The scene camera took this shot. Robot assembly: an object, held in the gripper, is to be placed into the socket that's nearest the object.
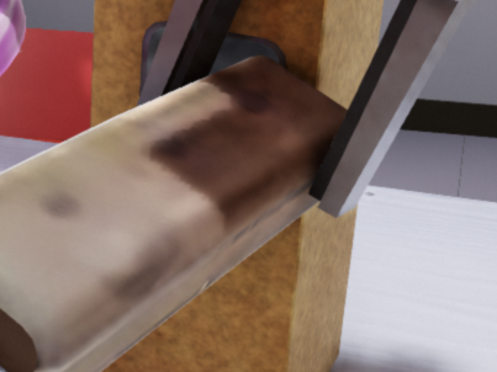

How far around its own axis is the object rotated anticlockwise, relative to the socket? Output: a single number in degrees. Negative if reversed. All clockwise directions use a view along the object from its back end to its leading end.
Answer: -22
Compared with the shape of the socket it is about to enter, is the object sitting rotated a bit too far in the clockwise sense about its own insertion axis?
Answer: Yes
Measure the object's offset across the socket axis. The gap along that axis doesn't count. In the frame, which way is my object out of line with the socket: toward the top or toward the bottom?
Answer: bottom
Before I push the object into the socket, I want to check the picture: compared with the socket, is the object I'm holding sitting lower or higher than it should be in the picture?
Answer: lower
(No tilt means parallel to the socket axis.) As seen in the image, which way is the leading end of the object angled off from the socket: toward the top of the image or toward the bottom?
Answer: bottom
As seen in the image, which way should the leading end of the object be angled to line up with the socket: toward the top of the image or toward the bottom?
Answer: top
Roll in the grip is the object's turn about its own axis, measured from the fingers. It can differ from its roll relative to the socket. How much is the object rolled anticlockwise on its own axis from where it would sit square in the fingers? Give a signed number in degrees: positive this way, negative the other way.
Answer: -7
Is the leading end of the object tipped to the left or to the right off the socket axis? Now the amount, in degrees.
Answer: Right, 6°
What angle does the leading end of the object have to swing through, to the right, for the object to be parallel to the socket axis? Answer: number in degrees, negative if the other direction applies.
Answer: -6
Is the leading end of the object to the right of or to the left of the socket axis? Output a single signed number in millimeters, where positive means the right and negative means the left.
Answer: 19.6
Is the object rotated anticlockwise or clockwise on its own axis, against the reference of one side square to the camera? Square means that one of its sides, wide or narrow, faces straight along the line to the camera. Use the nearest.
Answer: Anticlockwise
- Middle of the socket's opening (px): [210, 84]
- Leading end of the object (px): [290, 125]
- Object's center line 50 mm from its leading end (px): [176, 196]
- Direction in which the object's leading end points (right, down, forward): [0.47, -0.22, 0.85]
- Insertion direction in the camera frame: [0.38, -0.28, 0.88]
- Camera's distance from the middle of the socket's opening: 24.0 cm
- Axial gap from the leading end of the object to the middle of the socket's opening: 1.8 mm
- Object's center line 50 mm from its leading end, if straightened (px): [203, 212]
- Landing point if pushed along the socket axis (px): [293, 123]
